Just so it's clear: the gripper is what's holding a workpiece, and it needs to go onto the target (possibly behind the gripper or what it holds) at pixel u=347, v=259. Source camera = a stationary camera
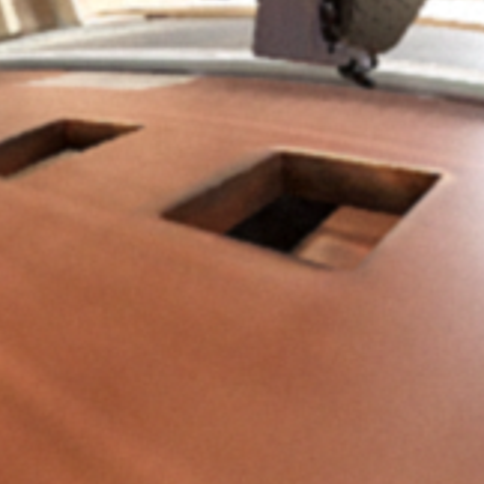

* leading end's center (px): (319, 65)
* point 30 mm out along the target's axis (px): (351, 56)
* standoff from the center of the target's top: 29.9 mm
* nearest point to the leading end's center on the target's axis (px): (351, 57)
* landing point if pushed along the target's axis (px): (320, 283)
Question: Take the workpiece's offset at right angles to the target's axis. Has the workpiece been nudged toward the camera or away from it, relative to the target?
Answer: Toward it
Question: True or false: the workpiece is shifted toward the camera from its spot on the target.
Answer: True
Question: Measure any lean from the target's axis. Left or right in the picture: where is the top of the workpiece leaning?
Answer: Right
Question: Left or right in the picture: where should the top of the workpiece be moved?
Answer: Left
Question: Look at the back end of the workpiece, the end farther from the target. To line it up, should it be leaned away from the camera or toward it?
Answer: Toward it
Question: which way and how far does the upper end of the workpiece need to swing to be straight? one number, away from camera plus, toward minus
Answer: -10°
